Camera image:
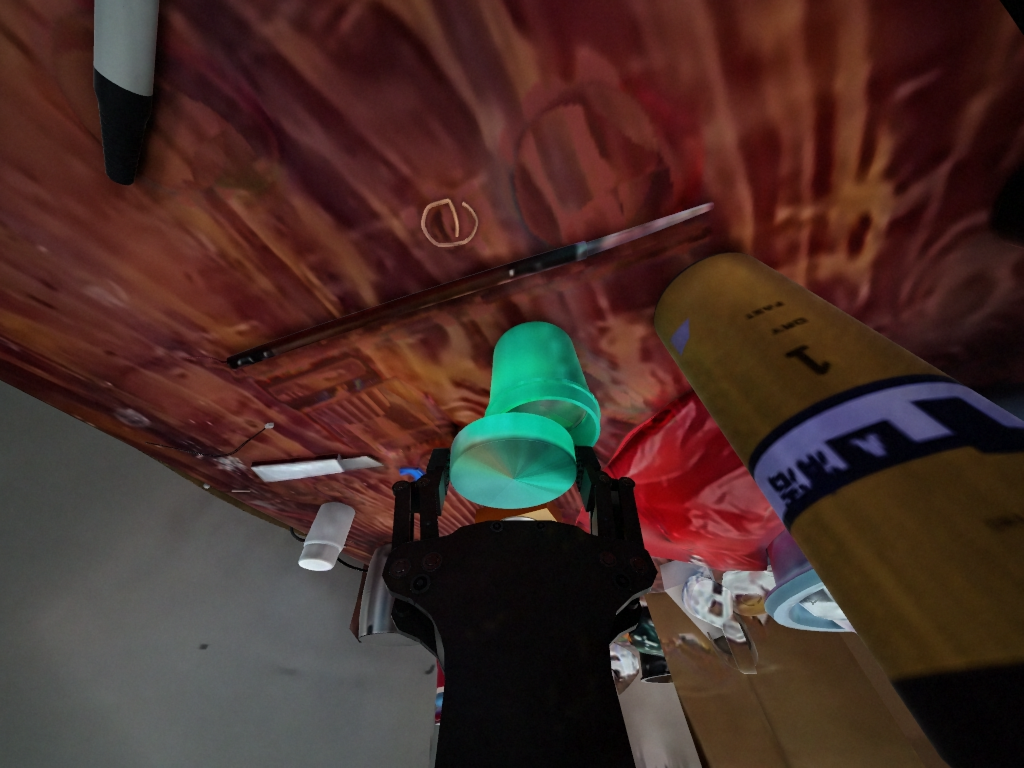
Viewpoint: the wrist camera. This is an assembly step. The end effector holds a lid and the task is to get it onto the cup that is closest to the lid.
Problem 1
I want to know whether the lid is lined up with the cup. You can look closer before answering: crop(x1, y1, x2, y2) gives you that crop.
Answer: crop(380, 340, 670, 630)
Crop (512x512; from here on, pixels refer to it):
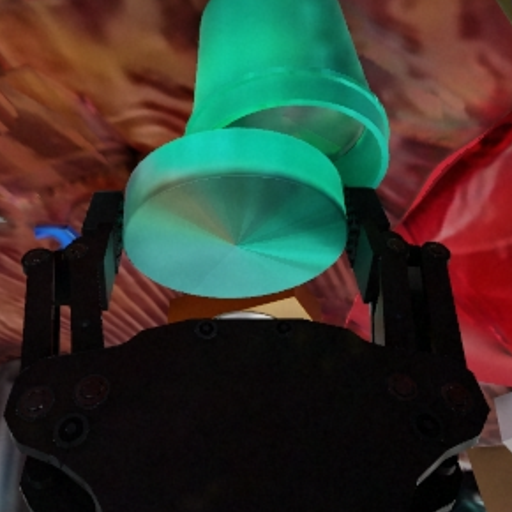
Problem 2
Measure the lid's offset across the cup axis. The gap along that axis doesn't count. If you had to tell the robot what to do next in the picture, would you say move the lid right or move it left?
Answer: I'd say move it right.
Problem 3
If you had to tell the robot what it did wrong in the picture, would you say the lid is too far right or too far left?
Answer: I'd say it's too far left.
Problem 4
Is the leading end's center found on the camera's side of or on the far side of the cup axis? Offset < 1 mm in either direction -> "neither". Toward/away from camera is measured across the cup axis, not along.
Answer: Far side
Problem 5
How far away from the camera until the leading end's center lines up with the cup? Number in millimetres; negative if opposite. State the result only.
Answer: -8.4
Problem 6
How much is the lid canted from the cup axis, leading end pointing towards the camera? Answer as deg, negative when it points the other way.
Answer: 0.5
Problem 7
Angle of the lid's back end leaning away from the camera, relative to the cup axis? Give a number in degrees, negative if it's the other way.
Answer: 0.5
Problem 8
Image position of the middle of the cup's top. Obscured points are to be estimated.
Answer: [289, 170]
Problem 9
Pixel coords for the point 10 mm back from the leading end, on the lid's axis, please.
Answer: [235, 229]
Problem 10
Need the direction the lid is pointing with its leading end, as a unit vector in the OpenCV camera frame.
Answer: [-0.03, -0.67, 0.74]
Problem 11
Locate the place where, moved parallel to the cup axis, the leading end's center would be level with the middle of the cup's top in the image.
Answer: [233, 191]
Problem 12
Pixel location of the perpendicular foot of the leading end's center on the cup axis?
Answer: [290, 179]
